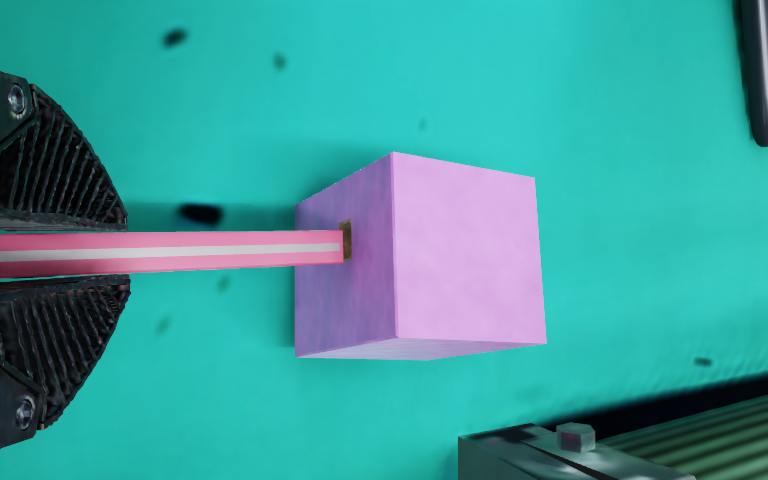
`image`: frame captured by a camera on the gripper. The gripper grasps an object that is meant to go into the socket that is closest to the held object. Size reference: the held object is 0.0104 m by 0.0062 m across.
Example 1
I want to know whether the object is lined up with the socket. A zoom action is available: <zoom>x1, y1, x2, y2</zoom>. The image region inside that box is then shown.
<zoom>250, 170, 410, 330</zoom>
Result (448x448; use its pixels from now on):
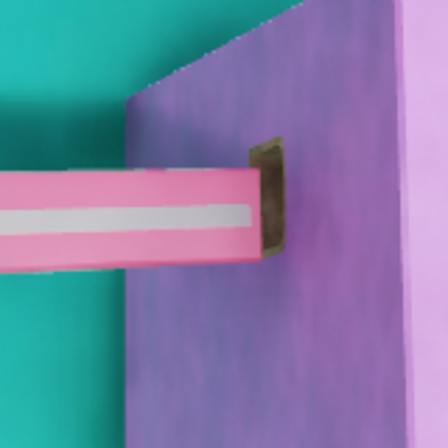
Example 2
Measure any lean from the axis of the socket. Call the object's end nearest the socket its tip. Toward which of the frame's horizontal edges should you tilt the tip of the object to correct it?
Toward the bottom edge
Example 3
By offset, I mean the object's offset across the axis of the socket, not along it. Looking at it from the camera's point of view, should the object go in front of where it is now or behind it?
behind
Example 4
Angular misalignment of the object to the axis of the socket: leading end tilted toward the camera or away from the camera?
away
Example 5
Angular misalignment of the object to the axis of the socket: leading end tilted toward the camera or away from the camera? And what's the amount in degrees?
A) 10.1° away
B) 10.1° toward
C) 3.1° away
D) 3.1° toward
A
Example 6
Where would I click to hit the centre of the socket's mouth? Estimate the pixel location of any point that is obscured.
[267, 199]
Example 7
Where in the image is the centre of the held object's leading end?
[247, 215]
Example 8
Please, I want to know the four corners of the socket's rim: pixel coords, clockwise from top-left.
[250, 156], [282, 142], [284, 242], [252, 255]
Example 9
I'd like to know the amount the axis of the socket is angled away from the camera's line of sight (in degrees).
61.3°
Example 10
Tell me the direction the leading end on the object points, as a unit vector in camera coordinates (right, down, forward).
[0.75, -0.02, 0.66]
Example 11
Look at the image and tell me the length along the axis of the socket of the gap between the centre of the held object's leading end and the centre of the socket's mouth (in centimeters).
0.5 cm
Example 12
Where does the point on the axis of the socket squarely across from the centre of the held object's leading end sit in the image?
[229, 194]
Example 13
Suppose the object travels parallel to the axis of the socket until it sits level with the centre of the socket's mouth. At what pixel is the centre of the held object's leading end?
[285, 219]
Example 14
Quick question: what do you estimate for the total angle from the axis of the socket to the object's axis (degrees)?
11.7°
